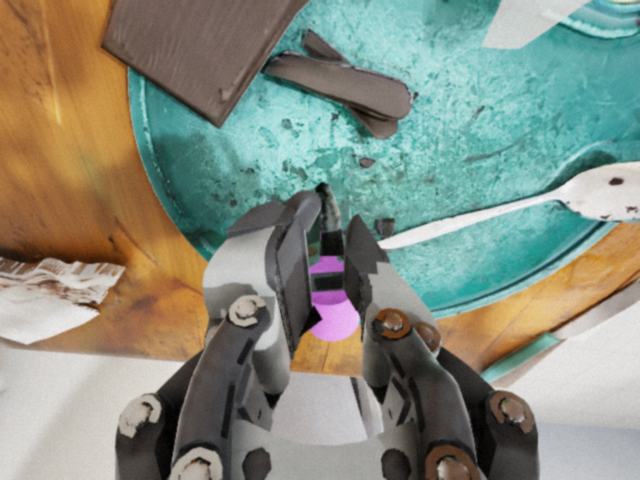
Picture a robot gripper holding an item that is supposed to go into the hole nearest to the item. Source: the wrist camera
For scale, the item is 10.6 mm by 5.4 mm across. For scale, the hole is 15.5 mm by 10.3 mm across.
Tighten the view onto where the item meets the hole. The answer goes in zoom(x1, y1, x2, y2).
zoom(240, 150, 430, 340)
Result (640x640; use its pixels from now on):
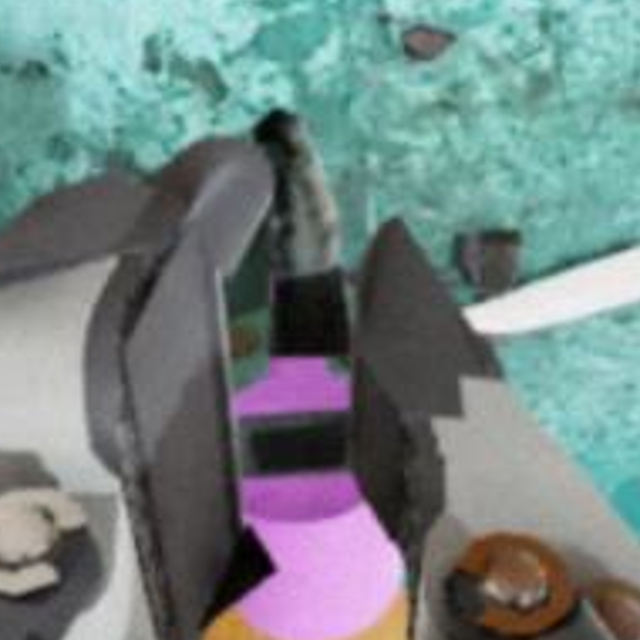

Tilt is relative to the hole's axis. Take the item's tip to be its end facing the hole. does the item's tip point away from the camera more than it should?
yes

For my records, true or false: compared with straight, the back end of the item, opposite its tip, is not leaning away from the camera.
True

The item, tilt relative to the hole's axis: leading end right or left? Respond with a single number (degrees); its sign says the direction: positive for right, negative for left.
1

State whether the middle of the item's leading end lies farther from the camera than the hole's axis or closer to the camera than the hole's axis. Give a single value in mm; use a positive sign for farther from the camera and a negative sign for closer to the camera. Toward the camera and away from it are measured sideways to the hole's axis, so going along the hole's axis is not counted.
-8

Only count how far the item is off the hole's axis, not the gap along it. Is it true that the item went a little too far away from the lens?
No

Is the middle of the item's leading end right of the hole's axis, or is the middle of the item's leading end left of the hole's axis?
right

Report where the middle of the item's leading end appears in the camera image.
(310, 344)

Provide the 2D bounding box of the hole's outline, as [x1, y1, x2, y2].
[248, 414, 353, 471]

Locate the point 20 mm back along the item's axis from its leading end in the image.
(298, 245)

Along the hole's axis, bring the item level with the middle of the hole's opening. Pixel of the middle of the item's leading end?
(321, 483)

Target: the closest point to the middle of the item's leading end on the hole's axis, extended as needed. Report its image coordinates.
(286, 305)

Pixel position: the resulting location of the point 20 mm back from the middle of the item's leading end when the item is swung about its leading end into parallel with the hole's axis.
(299, 218)
